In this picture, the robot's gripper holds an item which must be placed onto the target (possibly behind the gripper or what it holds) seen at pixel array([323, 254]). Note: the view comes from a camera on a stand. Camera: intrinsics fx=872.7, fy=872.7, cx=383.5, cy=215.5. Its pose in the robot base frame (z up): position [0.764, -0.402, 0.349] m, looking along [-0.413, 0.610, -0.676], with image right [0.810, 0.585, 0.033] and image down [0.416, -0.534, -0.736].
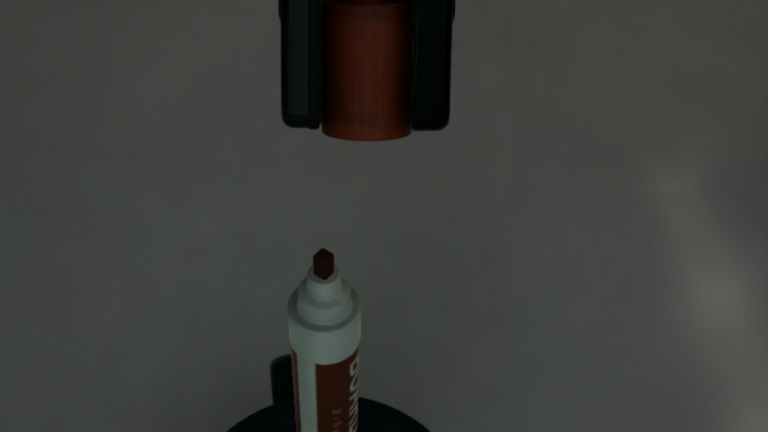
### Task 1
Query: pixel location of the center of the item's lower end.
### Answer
(366, 132)

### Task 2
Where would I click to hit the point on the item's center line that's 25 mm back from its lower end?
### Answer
(367, 5)

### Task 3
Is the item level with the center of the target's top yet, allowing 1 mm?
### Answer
no

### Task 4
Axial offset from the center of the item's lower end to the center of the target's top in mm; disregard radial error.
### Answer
34.8 mm

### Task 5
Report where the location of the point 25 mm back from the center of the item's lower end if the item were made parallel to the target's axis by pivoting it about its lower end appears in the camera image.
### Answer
(369, 22)

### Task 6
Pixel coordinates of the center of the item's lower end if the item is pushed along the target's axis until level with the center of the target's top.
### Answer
(363, 254)

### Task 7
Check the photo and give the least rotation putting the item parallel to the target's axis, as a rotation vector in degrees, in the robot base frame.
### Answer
[20, 16, 0]

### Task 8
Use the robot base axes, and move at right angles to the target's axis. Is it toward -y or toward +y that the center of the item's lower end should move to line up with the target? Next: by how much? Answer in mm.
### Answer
-y, 5.8 mm

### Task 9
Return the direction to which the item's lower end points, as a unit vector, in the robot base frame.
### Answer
[0.27, -0.34, -0.90]

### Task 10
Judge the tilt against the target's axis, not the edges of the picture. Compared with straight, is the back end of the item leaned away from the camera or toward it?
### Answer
Away from the camera

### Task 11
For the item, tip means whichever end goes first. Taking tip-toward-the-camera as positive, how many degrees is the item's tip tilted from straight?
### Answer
26 degrees
